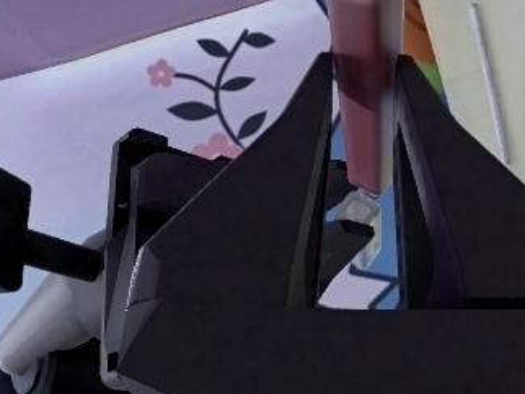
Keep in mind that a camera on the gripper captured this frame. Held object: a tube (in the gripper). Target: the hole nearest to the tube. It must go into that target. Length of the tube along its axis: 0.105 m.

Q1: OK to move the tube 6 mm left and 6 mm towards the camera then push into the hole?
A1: Yes. It's already straight, so go ahead.
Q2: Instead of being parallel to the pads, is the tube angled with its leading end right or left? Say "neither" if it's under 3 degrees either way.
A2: Right
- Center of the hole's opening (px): [357, 211]
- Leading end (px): [373, 189]
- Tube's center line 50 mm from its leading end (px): [370, 112]
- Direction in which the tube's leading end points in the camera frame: [0.05, 0.47, 0.88]
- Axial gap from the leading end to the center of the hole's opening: 3 mm
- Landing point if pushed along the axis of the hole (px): [373, 193]
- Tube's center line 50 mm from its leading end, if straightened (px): [371, 110]
